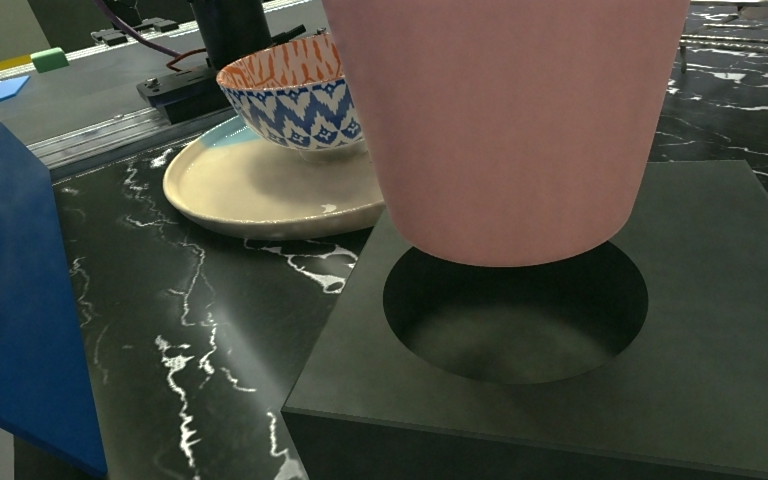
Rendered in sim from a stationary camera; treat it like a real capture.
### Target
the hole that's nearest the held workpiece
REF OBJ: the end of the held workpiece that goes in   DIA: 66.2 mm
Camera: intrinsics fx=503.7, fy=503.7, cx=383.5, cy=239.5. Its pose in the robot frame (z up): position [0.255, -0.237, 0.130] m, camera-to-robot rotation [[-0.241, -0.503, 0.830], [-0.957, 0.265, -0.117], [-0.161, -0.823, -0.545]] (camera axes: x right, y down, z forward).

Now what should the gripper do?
Move the held workpiece 0.97 cm nearer to the camera. Then push it straight in.
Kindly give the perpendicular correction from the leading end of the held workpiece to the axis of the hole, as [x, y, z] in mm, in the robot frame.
[-8.8, 4.1, 0.0]
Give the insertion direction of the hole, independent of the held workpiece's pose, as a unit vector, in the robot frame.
[0.00, 0.00, -1.00]
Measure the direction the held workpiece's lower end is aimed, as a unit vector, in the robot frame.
[0.00, 0.00, -1.00]
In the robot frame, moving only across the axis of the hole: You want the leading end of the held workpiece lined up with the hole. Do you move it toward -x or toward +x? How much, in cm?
0.88 cm -x
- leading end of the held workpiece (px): [504, 199]
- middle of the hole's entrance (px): [507, 283]
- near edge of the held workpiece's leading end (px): [507, 269]
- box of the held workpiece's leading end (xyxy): [390, 149, 632, 269]
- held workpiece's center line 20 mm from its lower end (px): [501, 126]
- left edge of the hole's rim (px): [384, 285]
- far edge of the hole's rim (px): [504, 216]
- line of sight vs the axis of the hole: 51 degrees
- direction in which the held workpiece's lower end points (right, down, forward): [0.16, 0.82, 0.54]
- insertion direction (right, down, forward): [0.16, 0.82, 0.55]
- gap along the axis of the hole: 2.03 cm
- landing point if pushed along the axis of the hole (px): [506, 261]
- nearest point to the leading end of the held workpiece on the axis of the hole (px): [504, 219]
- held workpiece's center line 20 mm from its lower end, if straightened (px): [502, 126]
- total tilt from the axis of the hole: 0 degrees
